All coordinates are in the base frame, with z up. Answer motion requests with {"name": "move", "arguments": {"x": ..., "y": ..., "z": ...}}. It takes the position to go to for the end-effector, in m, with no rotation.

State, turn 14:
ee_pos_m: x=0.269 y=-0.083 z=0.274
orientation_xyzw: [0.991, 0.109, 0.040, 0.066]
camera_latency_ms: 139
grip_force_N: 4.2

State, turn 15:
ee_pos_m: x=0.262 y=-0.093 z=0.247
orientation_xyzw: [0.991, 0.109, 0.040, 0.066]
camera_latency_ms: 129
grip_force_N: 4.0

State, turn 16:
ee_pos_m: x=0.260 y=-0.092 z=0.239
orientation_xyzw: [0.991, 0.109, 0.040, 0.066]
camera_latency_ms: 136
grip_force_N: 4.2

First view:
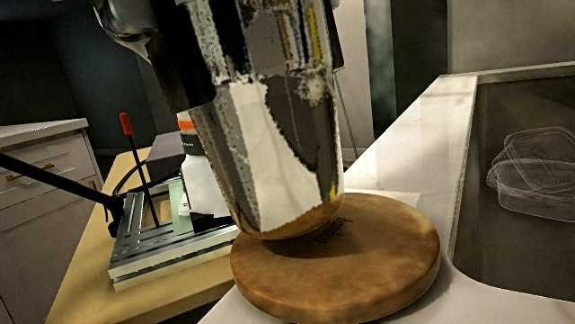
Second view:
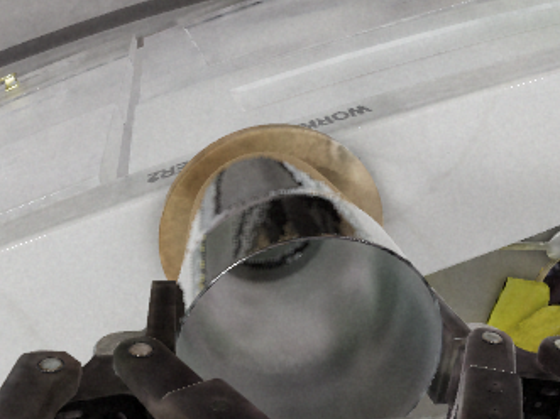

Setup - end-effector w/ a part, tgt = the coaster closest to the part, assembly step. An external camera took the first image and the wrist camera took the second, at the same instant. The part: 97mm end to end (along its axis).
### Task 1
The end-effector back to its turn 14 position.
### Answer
{"name": "move", "arguments": {"x": 0.269, "y": -0.083, "z": 0.274}}

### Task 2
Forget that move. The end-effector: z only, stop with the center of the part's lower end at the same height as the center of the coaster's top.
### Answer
{"name": "move", "arguments": {"x": 0.260, "y": -0.092, "z": 0.231}}

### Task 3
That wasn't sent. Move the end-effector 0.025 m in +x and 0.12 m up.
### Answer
{"name": "move", "arguments": {"x": 0.285, "y": -0.092, "z": 0.359}}
